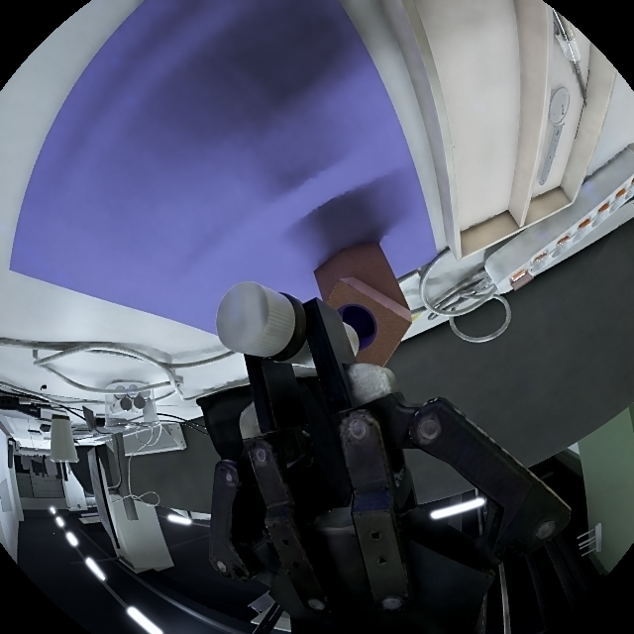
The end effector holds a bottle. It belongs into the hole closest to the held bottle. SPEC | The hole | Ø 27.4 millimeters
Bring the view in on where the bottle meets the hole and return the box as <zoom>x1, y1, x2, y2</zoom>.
<zoom>220, 280, 450, 510</zoom>
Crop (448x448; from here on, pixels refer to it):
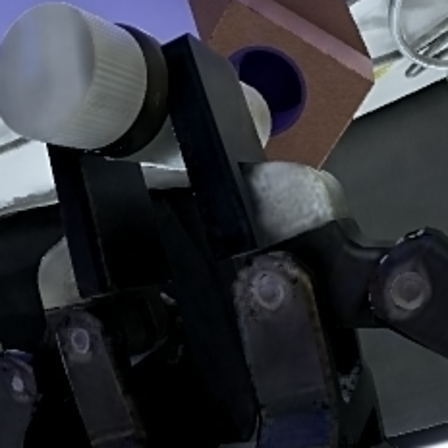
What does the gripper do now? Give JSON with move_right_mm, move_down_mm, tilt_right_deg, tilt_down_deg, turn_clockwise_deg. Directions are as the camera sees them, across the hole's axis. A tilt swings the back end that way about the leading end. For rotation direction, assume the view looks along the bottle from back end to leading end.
{"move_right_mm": 1.7, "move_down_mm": -3.5, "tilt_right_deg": 8, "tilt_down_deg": 21, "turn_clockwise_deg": 0}
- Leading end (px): (232, 126)
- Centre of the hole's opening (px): (259, 92)
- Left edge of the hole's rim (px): (218, 89)
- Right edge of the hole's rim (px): (301, 95)
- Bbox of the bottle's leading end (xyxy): [194, 84, 272, 168]
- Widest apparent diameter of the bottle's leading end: 85 px
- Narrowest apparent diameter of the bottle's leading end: 78 px
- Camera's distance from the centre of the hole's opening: 17.0 cm
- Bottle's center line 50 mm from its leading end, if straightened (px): (166, 196)
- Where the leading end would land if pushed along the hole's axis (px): (254, 102)
